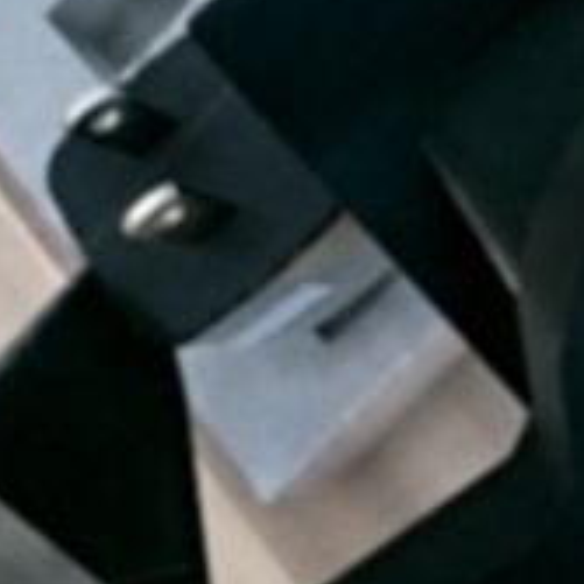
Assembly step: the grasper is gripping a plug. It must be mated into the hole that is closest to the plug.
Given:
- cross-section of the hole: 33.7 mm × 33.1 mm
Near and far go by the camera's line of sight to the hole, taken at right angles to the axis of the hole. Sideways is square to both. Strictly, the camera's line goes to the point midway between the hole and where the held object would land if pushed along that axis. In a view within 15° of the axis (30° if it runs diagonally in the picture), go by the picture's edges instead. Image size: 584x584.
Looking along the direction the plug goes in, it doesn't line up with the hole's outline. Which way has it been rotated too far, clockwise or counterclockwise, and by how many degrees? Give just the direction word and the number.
clockwise 8
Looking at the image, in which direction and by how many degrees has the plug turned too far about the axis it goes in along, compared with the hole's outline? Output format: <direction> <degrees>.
clockwise 8
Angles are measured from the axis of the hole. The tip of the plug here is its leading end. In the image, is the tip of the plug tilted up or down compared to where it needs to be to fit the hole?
up
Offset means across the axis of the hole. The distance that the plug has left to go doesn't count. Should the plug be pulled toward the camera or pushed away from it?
pushed
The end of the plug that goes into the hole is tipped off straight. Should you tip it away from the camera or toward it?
toward
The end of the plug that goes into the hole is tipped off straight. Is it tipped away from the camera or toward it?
away
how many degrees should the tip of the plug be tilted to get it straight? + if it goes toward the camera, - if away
+3°
